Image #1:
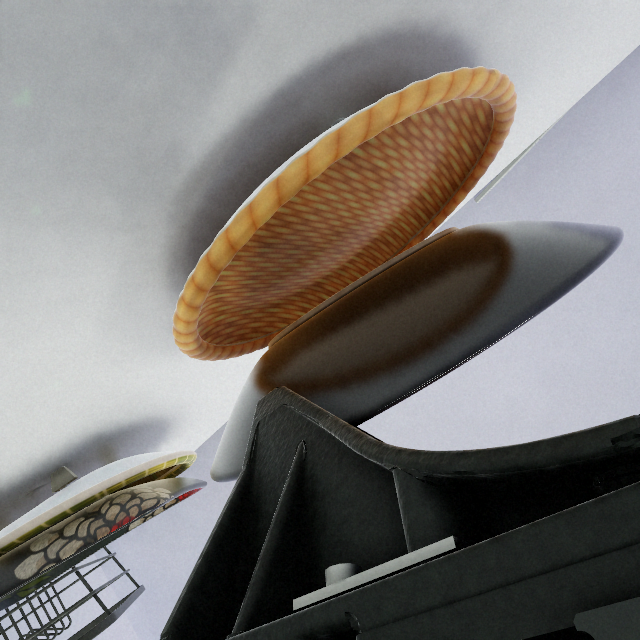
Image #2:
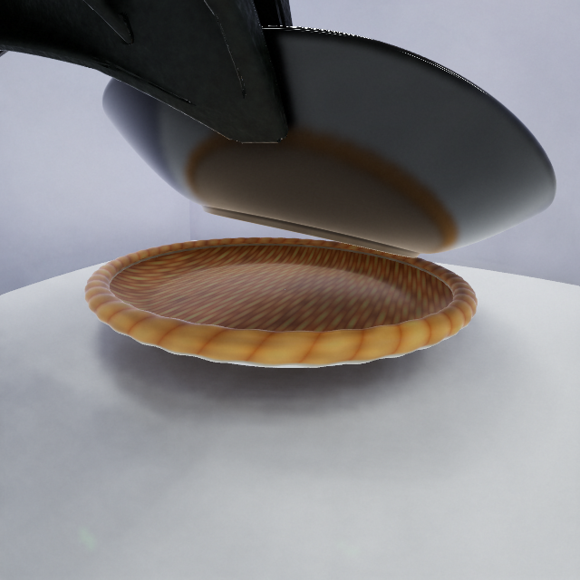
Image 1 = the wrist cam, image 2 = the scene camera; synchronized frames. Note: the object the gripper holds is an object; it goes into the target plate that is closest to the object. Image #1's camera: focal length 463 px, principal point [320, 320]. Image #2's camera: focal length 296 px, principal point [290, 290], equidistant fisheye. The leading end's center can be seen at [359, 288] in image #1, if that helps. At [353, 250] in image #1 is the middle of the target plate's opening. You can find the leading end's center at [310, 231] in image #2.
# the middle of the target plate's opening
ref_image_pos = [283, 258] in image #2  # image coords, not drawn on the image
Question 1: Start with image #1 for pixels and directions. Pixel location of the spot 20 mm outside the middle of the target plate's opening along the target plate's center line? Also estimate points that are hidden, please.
[379, 283]
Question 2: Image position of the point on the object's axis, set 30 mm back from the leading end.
[392, 340]
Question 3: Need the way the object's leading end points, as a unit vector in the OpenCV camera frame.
[-0.53, -0.85, 0.05]
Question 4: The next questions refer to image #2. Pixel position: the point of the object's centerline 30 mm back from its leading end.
[323, 171]
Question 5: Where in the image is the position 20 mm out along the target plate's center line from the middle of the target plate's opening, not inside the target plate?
[285, 217]
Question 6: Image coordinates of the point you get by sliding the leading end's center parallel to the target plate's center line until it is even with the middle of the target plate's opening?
[309, 259]
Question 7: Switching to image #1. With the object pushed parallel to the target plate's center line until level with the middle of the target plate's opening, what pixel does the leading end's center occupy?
[342, 265]
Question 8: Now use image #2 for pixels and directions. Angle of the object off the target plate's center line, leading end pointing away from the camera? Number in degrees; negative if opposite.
-3.3
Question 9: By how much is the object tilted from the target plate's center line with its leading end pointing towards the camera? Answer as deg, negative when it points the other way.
3.3
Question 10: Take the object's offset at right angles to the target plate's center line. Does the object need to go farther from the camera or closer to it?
Closer to the camera, by 1.5 mm.
